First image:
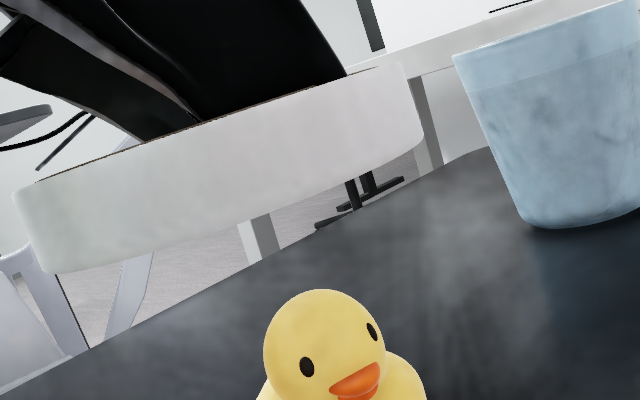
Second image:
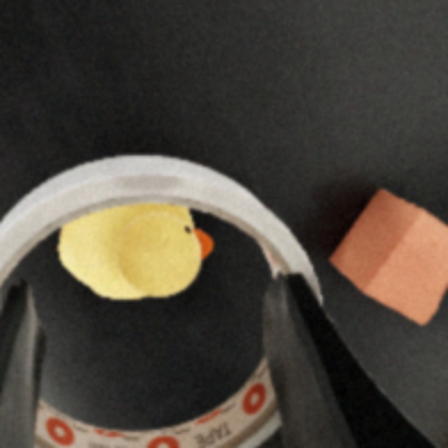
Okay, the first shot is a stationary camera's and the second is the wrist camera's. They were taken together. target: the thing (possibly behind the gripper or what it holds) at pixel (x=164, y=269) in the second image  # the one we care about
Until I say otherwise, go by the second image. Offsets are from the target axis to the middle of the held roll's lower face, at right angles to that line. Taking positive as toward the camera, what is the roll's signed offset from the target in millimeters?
-3 mm

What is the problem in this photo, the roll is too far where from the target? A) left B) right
A

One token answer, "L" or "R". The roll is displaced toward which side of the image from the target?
L

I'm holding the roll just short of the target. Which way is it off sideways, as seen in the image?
Left.
